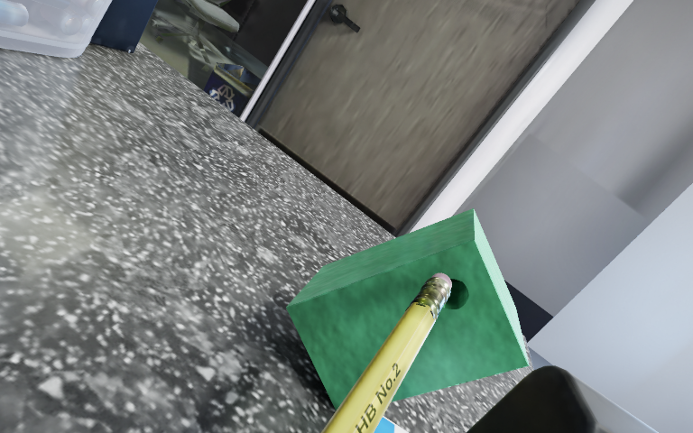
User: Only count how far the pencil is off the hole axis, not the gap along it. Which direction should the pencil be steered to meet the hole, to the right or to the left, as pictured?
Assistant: It should be steered to the right.

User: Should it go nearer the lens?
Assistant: No

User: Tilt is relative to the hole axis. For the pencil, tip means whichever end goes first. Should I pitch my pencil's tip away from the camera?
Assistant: Yes.

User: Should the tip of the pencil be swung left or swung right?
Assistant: It should be swung left.

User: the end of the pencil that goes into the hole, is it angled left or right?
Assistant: right
